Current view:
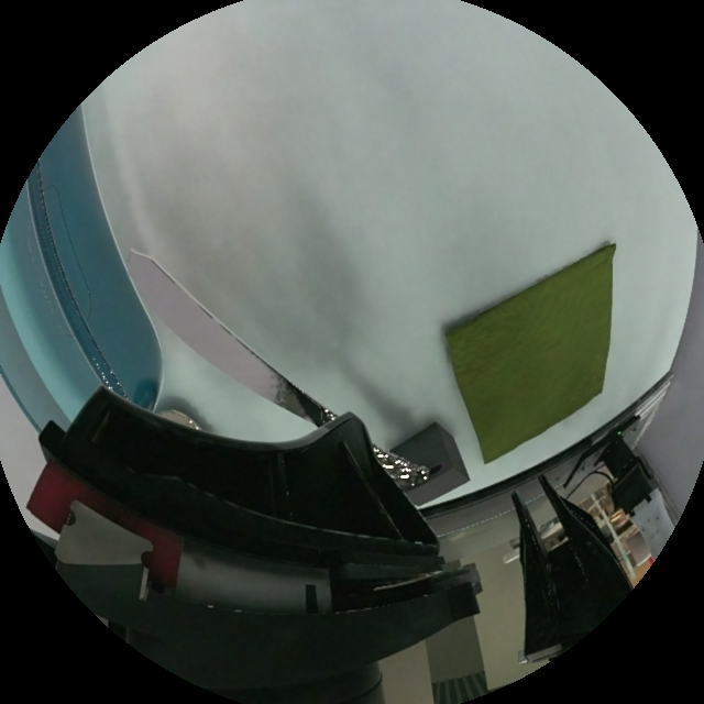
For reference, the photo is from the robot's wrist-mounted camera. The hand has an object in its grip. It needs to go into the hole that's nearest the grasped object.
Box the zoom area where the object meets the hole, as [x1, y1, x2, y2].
[350, 400, 480, 530]
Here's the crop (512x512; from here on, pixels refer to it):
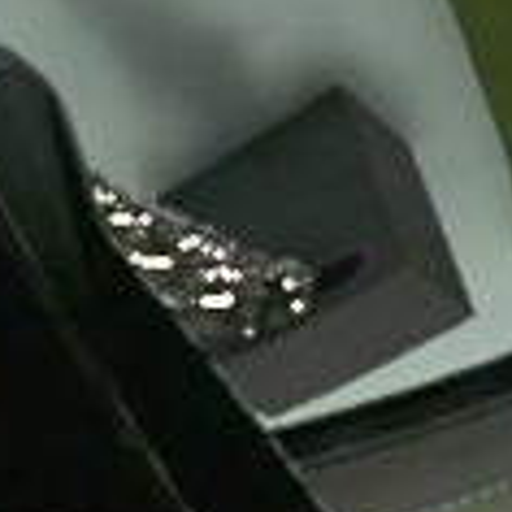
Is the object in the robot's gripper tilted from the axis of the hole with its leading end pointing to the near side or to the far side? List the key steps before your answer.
Leading end at [287, 320]
50 mm back along its center line: [143, 239]
If it were straight, that would be at [129, 232]
The difference has a component of 14.5 px to the near side
At about 4.05 px/mm, that's 14.5 / 4.05 = 3.6 mm
Its rear end leans asin(3.6 / 50) = 4° that way, so its leading end points to the far side
Answer: Far side
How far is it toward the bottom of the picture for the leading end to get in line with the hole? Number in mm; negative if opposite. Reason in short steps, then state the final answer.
Leading end at [287, 320], hole at [309, 289]
Gap along the axis ≈ 0.8 mm
Pushed straight in, it lands at [289, 321]
Its miss has a component of 37.3 px toward the bottom of the picture
Scale that way ≈ 4.99 px/mm
Offset = 37.3 / 4.99 = 7.5 mm
Answer: -7.5
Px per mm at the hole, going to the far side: 3.9
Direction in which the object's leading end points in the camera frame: [0.66, 0.61, 0.44]
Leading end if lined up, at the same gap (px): [307, 288]
